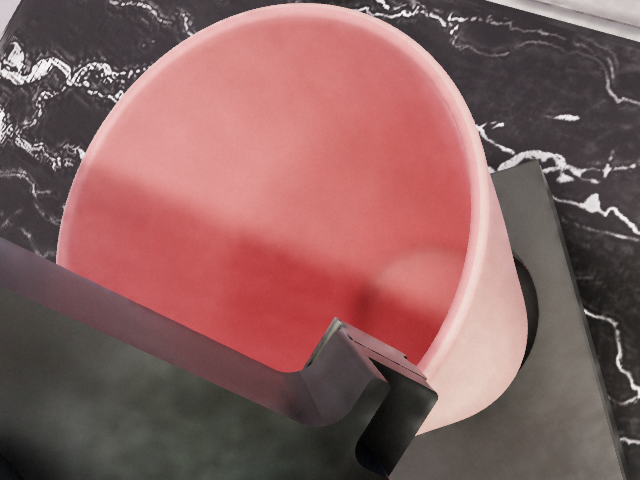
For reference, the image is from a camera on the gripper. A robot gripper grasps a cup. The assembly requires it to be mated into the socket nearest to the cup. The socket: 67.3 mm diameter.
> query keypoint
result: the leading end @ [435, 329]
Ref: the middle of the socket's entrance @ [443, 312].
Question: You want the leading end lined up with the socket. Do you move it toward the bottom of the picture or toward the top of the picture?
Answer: up

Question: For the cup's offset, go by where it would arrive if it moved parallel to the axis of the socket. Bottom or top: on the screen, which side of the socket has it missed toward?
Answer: bottom

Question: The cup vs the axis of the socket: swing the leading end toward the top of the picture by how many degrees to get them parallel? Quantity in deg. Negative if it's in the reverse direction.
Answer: 0
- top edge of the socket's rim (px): [438, 224]
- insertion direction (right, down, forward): [0.40, 0.26, 0.88]
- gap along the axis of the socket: 0.0203 m
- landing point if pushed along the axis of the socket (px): [450, 338]
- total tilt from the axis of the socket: 0 degrees
